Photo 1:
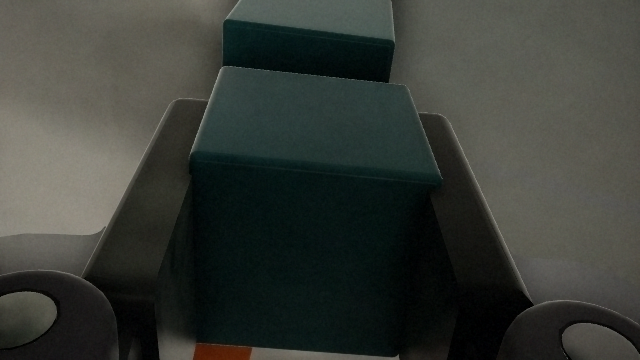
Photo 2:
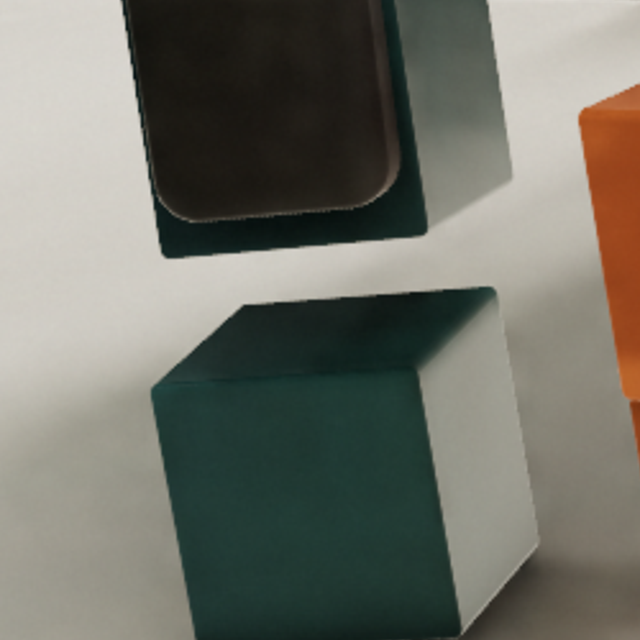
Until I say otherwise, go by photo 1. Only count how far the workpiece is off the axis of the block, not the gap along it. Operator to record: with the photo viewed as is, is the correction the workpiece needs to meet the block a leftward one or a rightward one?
Leftward
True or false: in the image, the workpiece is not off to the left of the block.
True
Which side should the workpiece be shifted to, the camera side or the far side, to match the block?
The camera side, 2.4 mm.
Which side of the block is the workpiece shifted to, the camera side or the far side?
The far side, 2.4 mm.
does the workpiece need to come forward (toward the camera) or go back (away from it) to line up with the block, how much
forward, 2.4 mm
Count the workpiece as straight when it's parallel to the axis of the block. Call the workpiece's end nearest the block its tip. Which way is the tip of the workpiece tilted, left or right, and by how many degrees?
Left, 5 degrees
